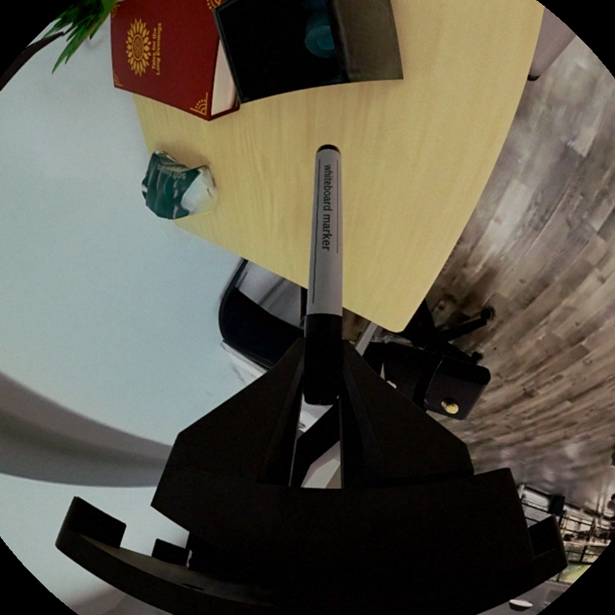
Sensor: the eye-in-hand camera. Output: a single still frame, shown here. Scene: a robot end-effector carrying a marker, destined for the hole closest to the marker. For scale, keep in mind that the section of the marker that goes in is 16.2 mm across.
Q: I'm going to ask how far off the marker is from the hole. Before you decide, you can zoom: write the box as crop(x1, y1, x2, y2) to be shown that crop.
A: crop(160, 0, 440, 280)
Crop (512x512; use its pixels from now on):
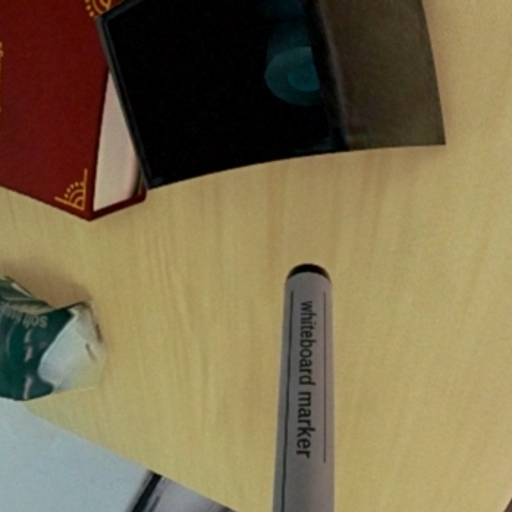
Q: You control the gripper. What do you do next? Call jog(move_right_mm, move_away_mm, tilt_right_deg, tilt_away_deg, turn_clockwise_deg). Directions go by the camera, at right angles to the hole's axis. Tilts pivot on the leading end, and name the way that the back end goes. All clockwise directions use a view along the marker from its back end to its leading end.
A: jog(0.0, -3.7, 0, 14, 0)
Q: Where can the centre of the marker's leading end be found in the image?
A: (308, 276)
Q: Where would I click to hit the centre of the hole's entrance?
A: (307, 77)
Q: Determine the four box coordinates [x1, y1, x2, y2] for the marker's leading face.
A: [286, 261, 330, 291]
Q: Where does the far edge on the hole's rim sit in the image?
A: (307, 91)
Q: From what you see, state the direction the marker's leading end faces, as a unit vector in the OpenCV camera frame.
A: [0.05, -0.97, 0.23]
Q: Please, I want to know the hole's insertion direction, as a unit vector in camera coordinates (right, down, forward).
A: [0.03, -1.00, -0.01]
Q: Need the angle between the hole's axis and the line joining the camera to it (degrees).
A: 33.1
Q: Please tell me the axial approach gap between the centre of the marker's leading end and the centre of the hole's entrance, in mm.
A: 122
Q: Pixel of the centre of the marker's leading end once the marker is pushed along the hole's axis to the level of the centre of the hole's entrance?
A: (307, 83)
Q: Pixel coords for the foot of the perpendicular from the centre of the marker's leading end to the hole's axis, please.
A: (308, 271)
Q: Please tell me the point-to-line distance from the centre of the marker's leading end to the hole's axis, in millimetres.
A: 4
